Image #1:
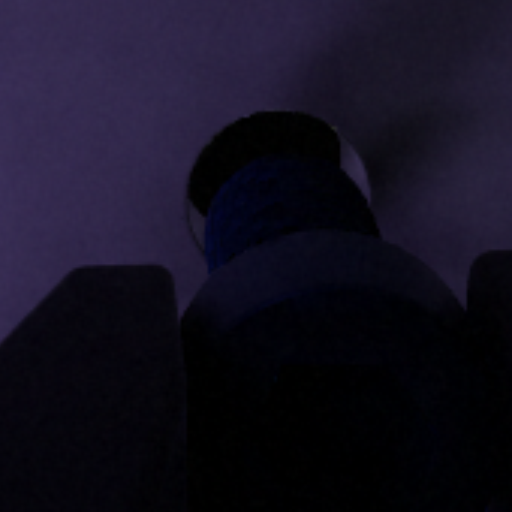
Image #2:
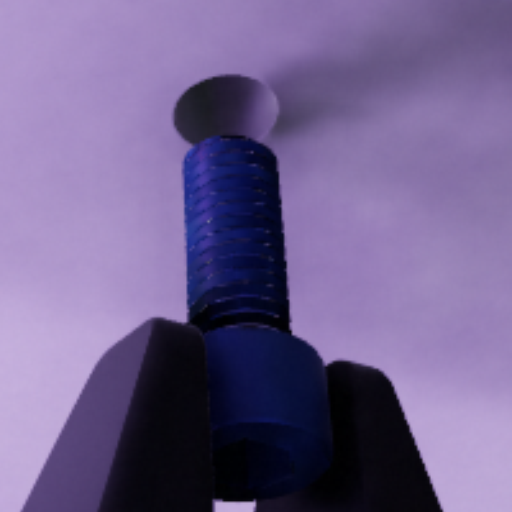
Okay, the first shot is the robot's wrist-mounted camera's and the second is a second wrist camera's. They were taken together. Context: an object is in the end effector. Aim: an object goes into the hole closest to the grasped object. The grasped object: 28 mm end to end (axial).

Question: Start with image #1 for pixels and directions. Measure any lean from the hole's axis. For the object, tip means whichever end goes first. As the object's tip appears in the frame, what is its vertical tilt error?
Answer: Tip tilted up

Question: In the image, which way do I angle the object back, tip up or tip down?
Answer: Tip down

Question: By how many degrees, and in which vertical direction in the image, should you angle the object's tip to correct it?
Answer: 6° down
